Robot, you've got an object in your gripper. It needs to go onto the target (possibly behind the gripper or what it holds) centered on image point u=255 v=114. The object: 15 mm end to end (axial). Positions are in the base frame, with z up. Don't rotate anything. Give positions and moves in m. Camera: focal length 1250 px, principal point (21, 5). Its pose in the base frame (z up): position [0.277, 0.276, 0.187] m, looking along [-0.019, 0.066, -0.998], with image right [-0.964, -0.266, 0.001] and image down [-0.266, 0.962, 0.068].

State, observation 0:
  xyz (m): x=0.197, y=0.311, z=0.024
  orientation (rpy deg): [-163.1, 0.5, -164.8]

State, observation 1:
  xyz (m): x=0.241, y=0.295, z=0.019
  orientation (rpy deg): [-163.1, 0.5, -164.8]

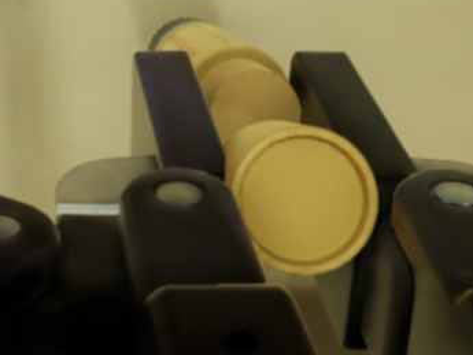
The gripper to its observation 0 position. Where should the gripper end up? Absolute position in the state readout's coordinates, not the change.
x=0.197, y=0.311, z=0.024
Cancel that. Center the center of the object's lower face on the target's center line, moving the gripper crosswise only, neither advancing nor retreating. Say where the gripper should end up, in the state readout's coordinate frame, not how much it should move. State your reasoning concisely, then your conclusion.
Now at x=0.241, y=0.295, z=0.019
Move by x=0.001, y=-0.006, z=0.000
x: 0.241 + 0.001 = 0.242
y: 0.295 - 0.006 = 0.289
z: 0.019 + 0.000 = 0.019
Answer: x=0.242, y=0.289, z=0.019
